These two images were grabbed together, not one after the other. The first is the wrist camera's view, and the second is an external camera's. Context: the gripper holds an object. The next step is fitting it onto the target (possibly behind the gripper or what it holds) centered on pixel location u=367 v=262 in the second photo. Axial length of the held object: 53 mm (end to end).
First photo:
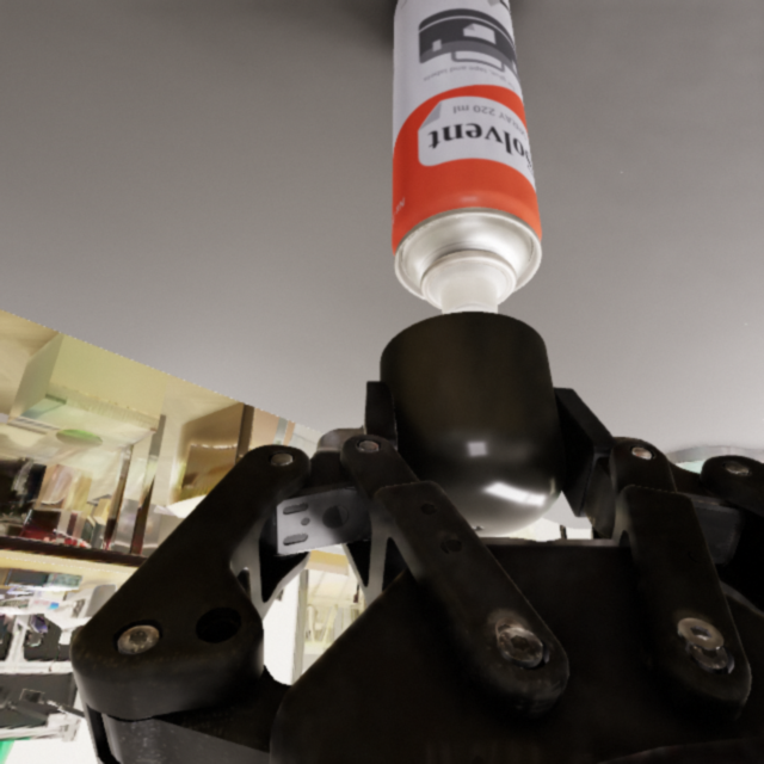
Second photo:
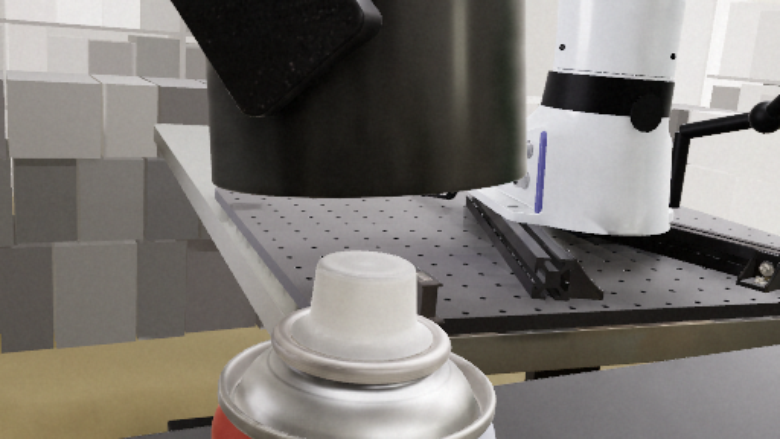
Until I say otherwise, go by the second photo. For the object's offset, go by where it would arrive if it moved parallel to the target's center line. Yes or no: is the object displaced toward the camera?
Yes
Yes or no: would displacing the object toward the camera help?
No
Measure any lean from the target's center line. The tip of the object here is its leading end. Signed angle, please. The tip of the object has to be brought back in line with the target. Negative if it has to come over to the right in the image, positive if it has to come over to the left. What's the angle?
6°
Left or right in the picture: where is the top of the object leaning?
Left
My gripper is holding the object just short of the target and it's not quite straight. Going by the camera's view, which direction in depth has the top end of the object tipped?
Away from the camera
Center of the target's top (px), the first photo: (470, 319)
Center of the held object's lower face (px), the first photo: (462, 363)
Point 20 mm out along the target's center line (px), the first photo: (473, 373)
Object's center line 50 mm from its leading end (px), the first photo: (476, 517)
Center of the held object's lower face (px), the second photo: (370, 174)
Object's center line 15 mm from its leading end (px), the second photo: (367, 84)
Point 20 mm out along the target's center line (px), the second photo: (375, 150)
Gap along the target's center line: 0.0163 m
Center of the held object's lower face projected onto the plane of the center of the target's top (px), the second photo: (363, 267)
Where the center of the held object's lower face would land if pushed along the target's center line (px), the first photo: (459, 320)
